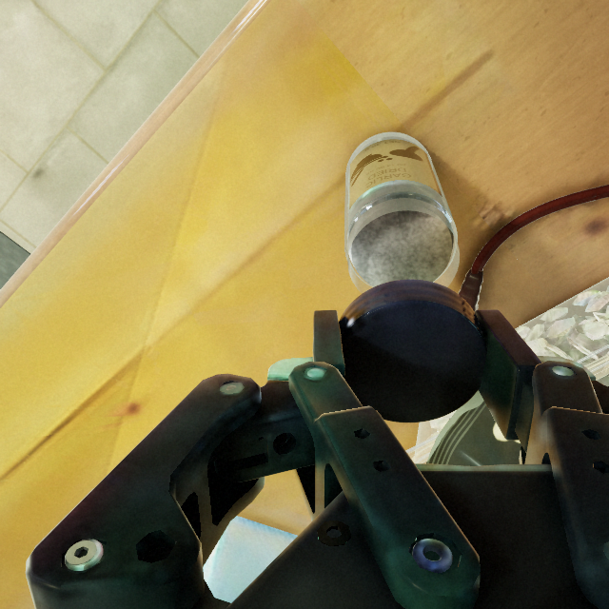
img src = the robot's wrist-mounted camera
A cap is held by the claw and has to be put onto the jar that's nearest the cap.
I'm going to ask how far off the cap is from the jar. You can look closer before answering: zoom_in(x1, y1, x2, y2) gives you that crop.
zoom_in(250, 120, 540, 410)
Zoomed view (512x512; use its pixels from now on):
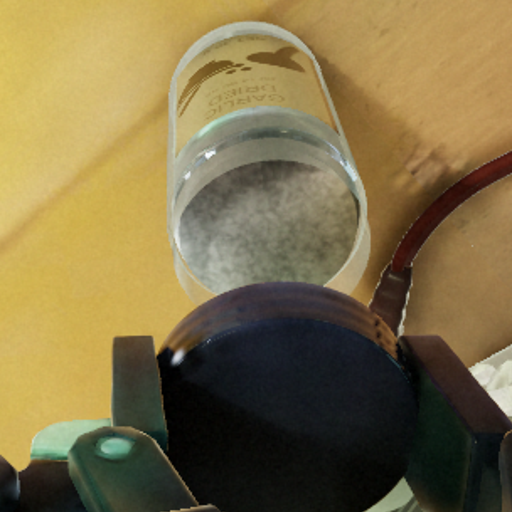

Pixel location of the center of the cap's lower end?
(276, 391)

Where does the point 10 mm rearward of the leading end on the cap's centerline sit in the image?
(281, 425)

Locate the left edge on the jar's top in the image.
(179, 245)

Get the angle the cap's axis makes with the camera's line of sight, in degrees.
35

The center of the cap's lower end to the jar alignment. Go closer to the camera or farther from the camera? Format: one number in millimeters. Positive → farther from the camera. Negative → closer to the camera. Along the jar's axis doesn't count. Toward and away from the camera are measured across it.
-8.7

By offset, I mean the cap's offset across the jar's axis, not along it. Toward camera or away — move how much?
8.7 mm toward the camera.

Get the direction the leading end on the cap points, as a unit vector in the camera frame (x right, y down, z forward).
[0.08, -0.52, 0.85]

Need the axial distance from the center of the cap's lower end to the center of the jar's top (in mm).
43.2

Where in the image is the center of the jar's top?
(267, 231)

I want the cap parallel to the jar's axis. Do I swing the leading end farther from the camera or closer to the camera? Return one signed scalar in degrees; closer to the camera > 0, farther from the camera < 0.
+2

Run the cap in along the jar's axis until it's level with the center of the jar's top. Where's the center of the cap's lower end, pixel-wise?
(259, 268)
